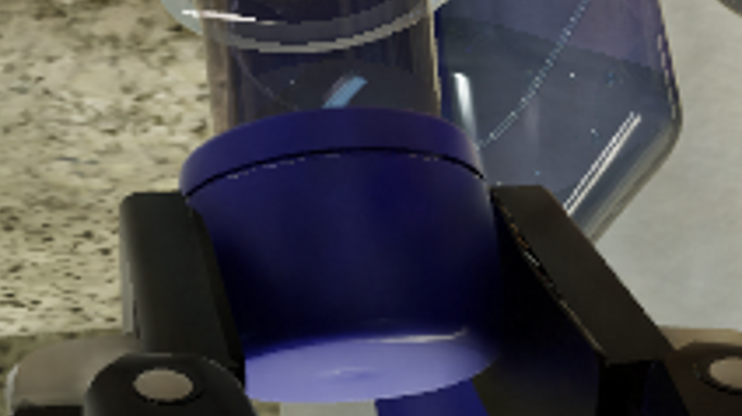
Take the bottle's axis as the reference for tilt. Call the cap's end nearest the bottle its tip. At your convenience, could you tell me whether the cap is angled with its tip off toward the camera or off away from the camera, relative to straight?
Toward
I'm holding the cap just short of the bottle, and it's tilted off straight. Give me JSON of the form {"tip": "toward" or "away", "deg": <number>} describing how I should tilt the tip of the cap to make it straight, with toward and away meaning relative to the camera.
{"tip": "away", "deg": 8}
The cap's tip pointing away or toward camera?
toward
